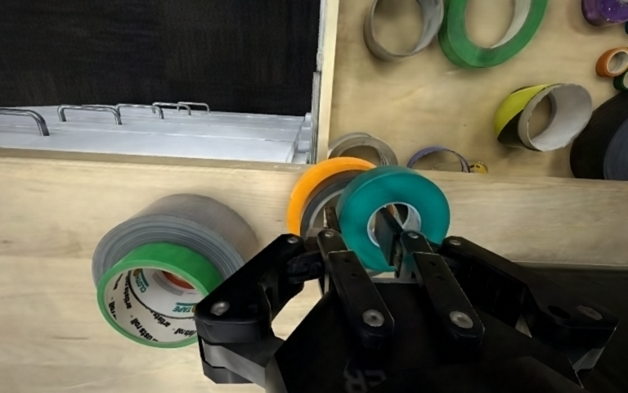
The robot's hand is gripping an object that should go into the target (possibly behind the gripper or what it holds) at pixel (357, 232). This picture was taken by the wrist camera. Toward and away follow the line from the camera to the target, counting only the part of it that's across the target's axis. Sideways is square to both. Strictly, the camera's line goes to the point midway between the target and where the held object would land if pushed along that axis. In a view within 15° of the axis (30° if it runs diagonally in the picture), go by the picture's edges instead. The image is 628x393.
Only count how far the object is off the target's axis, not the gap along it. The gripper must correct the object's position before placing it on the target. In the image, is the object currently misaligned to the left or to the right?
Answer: To the right
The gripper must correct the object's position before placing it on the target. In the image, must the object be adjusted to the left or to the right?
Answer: To the left
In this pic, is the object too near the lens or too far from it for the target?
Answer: Too near
